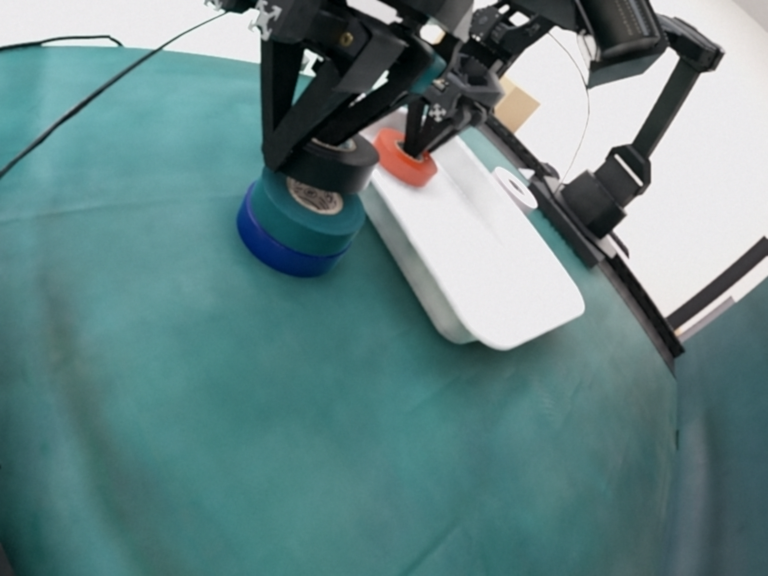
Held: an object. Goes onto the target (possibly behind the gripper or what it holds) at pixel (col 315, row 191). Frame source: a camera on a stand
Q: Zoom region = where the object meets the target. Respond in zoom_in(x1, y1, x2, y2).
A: zoom_in(230, 90, 440, 300)
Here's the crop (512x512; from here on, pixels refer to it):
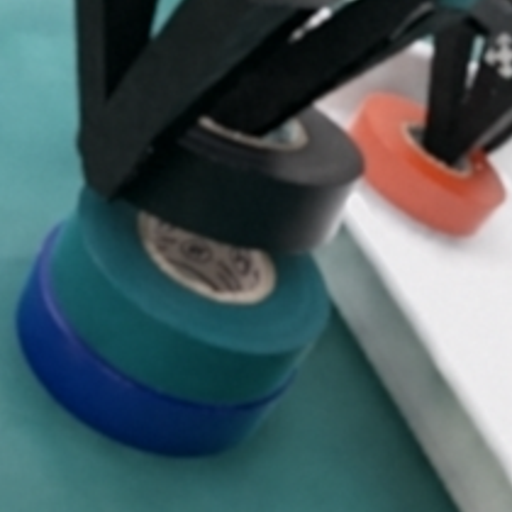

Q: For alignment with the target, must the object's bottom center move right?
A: yes

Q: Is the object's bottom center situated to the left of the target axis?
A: yes

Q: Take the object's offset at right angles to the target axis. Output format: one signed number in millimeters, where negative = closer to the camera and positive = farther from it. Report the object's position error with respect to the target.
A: 11.2

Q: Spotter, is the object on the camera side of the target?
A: No

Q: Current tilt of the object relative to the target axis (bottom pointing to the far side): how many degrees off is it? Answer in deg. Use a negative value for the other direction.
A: -5

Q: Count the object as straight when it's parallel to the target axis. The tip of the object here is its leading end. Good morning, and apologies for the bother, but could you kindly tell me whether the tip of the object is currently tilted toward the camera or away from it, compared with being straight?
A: Toward

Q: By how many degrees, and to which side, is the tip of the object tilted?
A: 7° to the right

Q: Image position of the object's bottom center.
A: x=207, y=175

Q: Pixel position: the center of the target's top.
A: x=209, y=247

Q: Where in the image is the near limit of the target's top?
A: x=168, y=323

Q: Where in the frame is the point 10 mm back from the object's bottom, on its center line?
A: x=222, y=140

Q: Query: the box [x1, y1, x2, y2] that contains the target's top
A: [77, 157, 330, 352]

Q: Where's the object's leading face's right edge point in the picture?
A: x=334, y=232

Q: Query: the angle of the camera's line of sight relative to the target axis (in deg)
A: 58

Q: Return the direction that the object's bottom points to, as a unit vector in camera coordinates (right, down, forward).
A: [-0.44, 0.69, 0.57]

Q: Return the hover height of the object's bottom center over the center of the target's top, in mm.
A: 11.2

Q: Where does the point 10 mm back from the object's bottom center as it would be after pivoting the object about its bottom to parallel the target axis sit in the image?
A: x=226, y=144

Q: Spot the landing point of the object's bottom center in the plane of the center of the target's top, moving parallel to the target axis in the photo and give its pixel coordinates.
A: x=188, y=208
